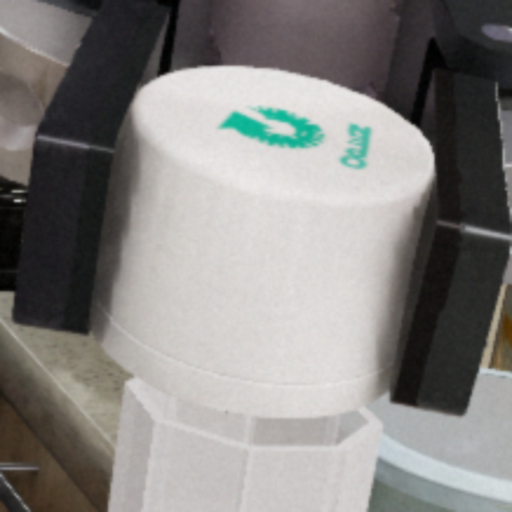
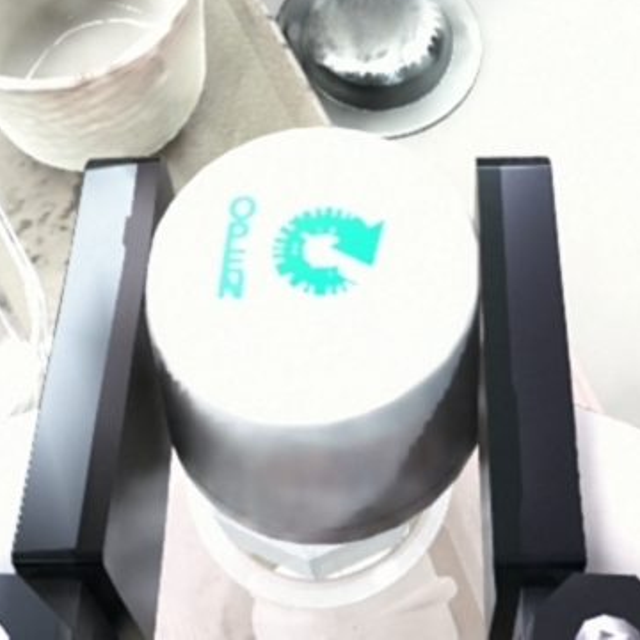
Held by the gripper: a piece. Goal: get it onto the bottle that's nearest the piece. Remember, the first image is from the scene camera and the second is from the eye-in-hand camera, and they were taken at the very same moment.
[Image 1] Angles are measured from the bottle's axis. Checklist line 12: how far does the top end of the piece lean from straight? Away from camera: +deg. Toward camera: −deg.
-12°

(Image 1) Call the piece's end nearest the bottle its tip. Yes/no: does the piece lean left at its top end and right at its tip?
no

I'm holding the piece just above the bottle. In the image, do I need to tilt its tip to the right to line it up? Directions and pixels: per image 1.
Yes

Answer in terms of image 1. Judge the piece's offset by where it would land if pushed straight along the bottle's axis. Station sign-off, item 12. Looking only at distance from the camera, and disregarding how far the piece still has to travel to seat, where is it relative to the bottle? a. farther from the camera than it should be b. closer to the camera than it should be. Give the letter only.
b

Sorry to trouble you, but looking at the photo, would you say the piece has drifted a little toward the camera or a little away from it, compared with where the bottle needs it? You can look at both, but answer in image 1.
toward

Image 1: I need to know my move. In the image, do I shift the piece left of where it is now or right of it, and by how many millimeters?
Right of it, 2 mm

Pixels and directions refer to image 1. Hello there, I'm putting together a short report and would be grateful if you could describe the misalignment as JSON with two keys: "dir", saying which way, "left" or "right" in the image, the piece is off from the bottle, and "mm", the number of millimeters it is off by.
{"dir": "left", "mm": 2}
